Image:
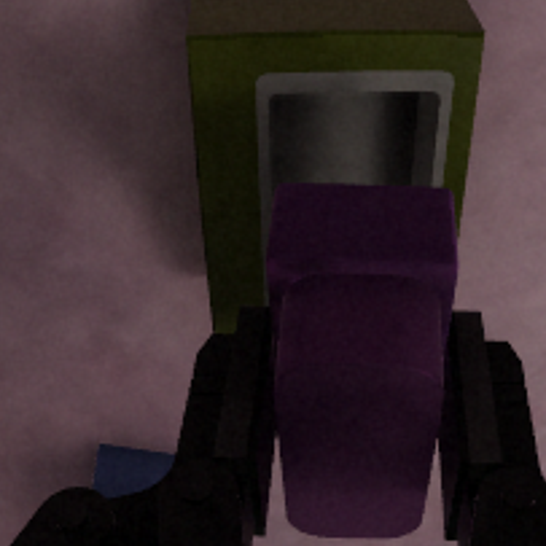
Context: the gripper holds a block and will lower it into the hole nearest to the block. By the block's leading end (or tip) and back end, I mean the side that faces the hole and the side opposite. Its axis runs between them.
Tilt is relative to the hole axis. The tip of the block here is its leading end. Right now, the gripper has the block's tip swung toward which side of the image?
Right

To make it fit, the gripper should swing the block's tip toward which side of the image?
Left

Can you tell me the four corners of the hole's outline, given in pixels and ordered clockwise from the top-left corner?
[268, 94], [441, 91], [415, 330], [276, 336]

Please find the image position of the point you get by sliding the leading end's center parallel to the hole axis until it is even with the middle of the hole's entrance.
[347, 224]

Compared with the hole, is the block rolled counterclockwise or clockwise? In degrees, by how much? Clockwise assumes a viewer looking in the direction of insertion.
Counterclockwise, 1°

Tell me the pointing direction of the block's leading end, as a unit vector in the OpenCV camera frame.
[0.02, -0.79, 0.61]

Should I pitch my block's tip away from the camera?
Yes.

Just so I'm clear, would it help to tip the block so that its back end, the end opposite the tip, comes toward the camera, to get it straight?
Yes

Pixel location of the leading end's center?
[360, 304]

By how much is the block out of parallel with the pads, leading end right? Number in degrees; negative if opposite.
0

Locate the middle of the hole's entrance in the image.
[350, 224]

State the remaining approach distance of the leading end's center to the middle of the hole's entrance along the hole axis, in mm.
26.9 mm

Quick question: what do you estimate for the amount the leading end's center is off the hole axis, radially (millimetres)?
0.7 mm
